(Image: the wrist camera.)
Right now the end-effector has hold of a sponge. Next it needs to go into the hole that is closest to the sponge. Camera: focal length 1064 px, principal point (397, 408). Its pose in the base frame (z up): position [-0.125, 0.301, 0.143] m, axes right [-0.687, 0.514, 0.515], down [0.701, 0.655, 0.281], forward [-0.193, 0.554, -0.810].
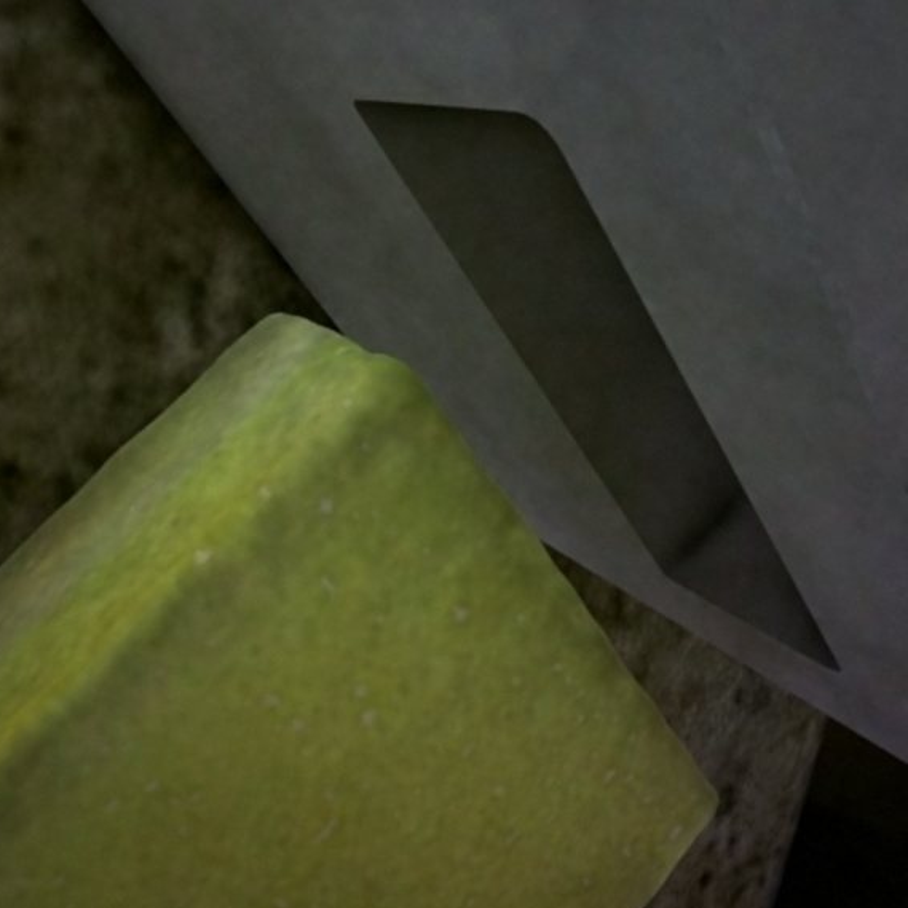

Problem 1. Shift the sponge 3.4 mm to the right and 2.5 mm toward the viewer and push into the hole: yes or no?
No. That move goes the wrong way. Shift the sponge 3.4 mm to the left and 2.5 mm toward the viewer. Then push it straight in.

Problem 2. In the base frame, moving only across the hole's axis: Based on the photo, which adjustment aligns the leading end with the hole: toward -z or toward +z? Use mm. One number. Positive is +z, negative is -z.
-0.6

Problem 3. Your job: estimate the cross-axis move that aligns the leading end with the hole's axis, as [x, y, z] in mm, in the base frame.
[0.0, -4.2, -0.6]

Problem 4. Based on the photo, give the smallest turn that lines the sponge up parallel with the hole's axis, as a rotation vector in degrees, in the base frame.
[0, 0, 0]

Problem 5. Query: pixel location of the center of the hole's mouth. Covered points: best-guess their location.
(622, 416)

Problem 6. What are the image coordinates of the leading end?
(530, 570)

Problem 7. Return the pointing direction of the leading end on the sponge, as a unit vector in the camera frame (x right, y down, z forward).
[0.69, -0.70, 0.20]

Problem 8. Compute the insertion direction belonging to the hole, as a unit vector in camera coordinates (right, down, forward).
[0.69, -0.70, 0.19]

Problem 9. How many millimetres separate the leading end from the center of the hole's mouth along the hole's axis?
16.9 mm

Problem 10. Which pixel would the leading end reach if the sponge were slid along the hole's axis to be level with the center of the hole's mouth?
(643, 445)

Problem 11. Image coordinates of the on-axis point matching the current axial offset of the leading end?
(506, 542)

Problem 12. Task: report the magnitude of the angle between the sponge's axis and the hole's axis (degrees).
1°
